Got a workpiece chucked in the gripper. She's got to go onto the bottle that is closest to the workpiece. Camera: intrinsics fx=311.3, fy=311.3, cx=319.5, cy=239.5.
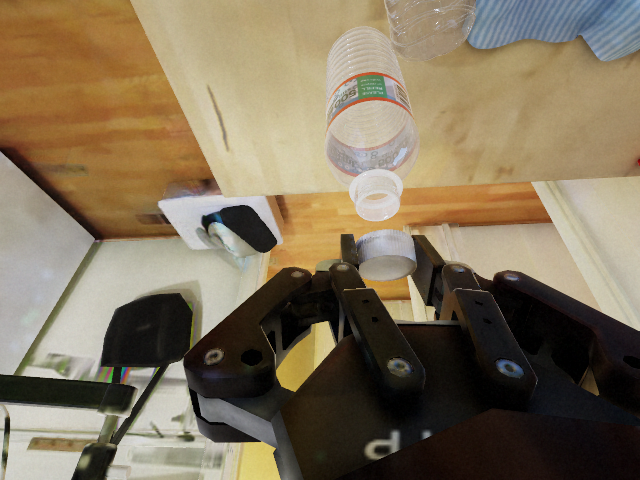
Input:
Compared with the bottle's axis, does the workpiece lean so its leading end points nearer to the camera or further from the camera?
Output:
Nearer
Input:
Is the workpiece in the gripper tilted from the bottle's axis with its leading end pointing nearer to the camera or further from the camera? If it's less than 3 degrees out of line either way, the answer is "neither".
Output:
Nearer
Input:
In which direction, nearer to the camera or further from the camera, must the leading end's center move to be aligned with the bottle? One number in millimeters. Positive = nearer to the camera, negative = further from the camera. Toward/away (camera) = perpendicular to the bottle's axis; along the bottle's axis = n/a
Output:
1
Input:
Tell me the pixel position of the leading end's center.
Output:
(383, 244)
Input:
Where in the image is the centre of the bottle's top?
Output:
(377, 207)
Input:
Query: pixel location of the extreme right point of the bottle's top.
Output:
(400, 204)
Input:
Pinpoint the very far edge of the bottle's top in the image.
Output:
(379, 221)
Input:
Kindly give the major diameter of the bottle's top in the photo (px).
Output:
44
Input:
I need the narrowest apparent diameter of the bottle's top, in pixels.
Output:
29
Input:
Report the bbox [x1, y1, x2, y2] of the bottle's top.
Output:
[355, 191, 399, 221]
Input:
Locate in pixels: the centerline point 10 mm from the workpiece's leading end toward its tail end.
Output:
(385, 261)
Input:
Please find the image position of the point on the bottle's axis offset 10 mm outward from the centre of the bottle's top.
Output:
(379, 220)
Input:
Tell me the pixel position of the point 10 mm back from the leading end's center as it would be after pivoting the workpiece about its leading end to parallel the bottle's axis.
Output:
(385, 260)
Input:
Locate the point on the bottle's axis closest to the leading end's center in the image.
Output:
(381, 244)
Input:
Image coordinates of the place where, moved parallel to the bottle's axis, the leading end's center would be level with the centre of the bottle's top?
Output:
(379, 207)
